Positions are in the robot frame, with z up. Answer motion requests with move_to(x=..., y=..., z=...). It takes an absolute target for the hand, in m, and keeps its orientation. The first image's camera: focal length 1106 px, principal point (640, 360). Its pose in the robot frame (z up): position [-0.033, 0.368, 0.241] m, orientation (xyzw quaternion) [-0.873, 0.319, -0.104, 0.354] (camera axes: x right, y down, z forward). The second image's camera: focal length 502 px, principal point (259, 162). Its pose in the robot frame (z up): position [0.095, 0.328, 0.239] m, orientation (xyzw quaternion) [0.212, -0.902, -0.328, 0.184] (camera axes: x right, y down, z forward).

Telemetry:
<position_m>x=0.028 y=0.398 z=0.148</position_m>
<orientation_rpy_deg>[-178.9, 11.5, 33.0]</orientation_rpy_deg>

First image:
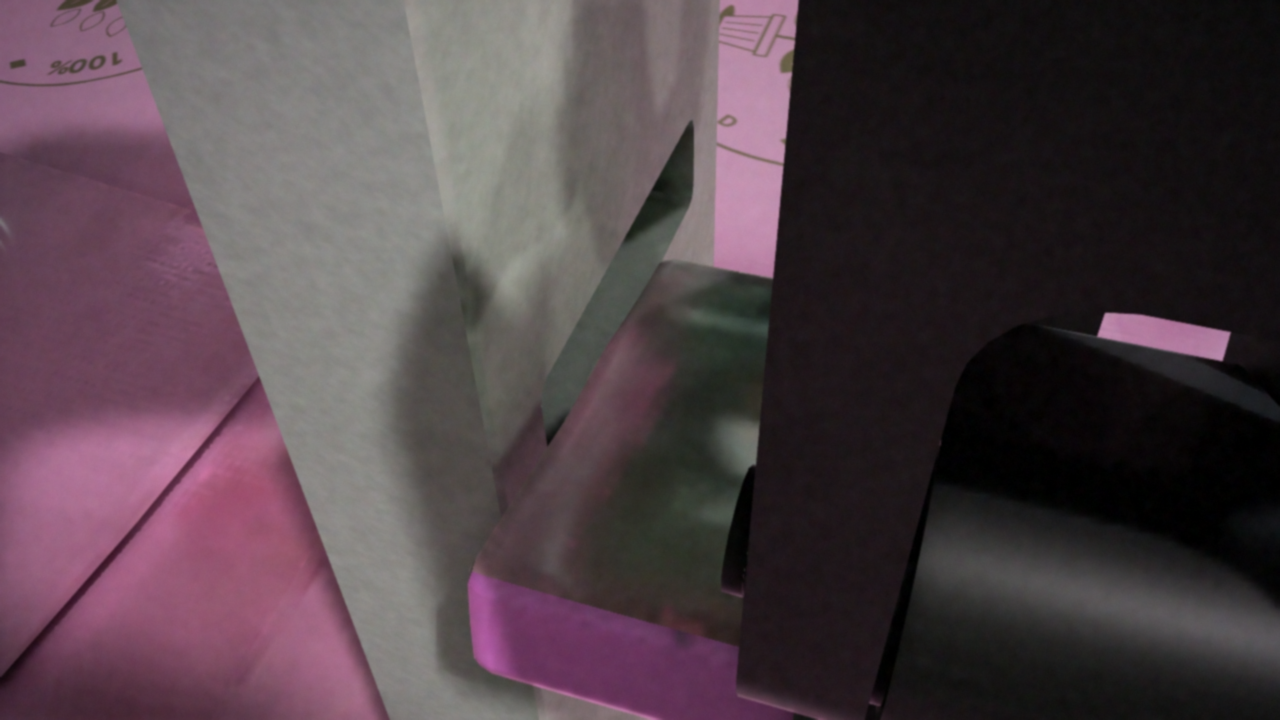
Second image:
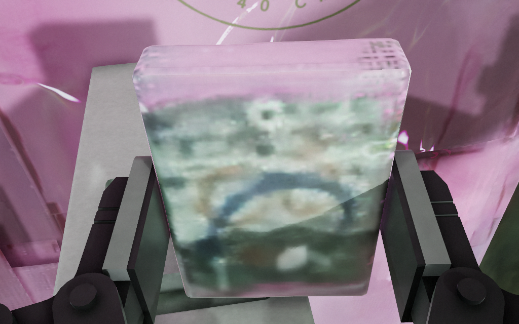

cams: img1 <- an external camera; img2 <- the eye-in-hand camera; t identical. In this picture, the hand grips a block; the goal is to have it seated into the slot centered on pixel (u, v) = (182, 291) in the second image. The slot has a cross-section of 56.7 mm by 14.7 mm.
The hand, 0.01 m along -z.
move_to(x=0.028, y=0.398, z=0.138)

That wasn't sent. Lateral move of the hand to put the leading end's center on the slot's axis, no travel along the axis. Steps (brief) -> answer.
Now at x=0.028 y=0.398 z=0.148
Move by x=0.025 y=0.016 z=-0.005
x: 0.028 + 0.025 = 0.053
y: 0.398 + 0.016 = 0.414
z: 0.148 - 0.005 = 0.143
Final answer: move_to(x=0.053, y=0.414, z=0.143)

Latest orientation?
[-178.9, 11.5, 33.0]
